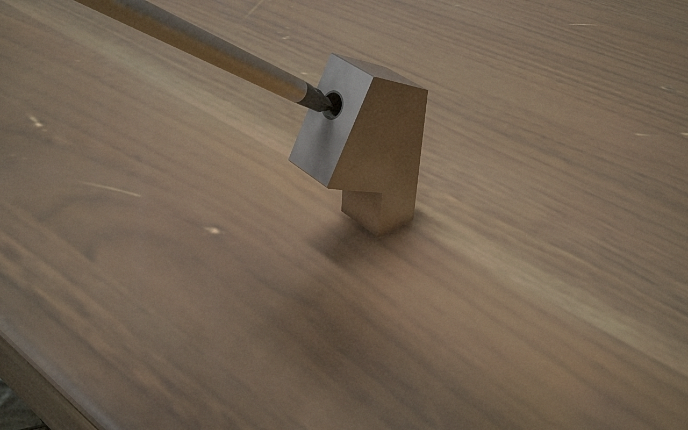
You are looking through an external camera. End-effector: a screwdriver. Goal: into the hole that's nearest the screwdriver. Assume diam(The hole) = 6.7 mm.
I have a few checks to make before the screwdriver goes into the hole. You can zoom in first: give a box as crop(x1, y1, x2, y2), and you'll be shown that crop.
crop(240, 40, 350, 150)
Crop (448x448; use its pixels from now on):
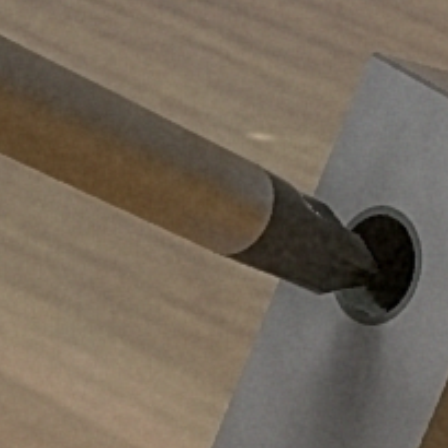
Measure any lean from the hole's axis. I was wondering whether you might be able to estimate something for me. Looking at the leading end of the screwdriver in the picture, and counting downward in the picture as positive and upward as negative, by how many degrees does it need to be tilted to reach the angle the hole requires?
-9°
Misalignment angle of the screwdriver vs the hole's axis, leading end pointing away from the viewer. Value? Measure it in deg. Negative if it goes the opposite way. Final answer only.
3
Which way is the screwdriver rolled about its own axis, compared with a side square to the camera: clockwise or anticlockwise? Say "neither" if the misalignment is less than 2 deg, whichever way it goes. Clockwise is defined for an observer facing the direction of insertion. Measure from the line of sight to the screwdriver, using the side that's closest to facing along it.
Clockwise
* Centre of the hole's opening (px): (375, 265)
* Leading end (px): (367, 272)
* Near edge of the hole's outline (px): (414, 273)
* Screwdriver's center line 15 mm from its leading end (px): (223, 203)
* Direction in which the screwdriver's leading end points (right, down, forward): [0.57, 0.17, 0.80]
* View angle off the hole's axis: 42 deg
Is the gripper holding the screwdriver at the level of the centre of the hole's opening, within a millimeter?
Yes
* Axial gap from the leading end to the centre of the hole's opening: 0.2 mm
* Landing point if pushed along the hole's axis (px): (370, 272)
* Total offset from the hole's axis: 0.6 mm
